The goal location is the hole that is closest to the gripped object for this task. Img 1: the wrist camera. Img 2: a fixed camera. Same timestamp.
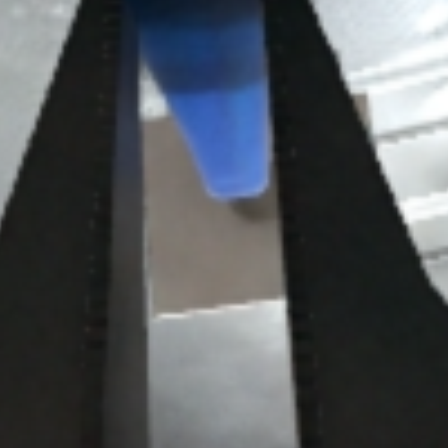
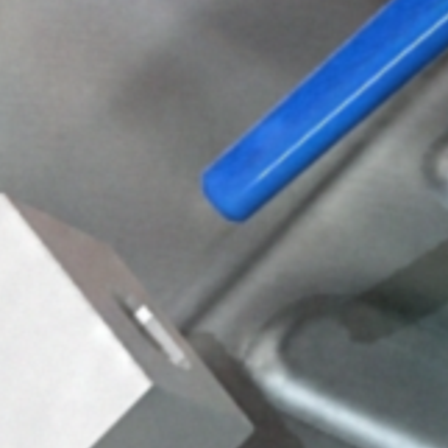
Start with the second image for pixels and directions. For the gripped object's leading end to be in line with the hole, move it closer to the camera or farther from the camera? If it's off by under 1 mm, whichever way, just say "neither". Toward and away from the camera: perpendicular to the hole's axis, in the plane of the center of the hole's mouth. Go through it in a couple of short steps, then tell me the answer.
Leading end at [214, 206], hole at [148, 326]
Gap along the axis ≈ 17.2 mm
Pushed straight in, it lands at [124, 297]
Its miss has a component of 3.3 px farther from the camera
Scale that way ≈ 1.6 px/mm
Offset = 3.3 / 1.6 = 2.1 mm
Final answer: Closer
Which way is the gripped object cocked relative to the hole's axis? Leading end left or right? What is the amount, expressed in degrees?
Left, 3°
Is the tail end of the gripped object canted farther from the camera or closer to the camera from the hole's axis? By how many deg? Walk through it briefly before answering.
If it were straight, the gripped object would be seen about 80° from end-on
It's seen about 86° from end-on
Its tail end leans 86 - 80 = 6° farther from the camera, so its leading end points closer to the camera
Final answer: Farther, 6°
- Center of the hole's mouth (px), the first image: [275, 180]
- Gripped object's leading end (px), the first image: [237, 179]
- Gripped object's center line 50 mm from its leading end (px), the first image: [212, 70]
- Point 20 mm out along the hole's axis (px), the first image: [274, 167]
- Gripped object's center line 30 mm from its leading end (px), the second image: [384, 54]
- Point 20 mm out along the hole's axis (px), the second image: [253, 219]
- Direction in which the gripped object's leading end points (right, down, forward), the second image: [-0.75, 0.66, 0.03]
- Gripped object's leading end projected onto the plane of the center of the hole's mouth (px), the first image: [241, 189]
